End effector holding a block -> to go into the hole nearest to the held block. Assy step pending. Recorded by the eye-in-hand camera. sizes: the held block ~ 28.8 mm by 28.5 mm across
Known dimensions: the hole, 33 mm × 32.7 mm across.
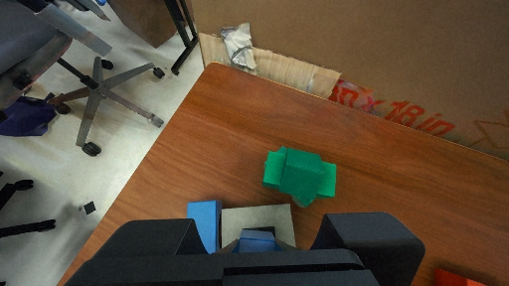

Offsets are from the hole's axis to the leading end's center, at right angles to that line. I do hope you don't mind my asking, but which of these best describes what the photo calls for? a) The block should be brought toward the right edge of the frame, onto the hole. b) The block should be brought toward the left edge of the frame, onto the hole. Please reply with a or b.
a
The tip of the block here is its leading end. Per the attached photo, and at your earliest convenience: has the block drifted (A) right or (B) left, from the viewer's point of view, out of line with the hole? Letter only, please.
B
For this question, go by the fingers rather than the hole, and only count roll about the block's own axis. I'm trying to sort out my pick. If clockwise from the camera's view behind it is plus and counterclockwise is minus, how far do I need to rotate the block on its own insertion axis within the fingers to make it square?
-6°
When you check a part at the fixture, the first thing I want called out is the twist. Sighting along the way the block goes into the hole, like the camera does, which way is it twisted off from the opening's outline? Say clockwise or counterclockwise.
clockwise
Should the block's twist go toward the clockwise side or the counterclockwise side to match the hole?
counterclockwise
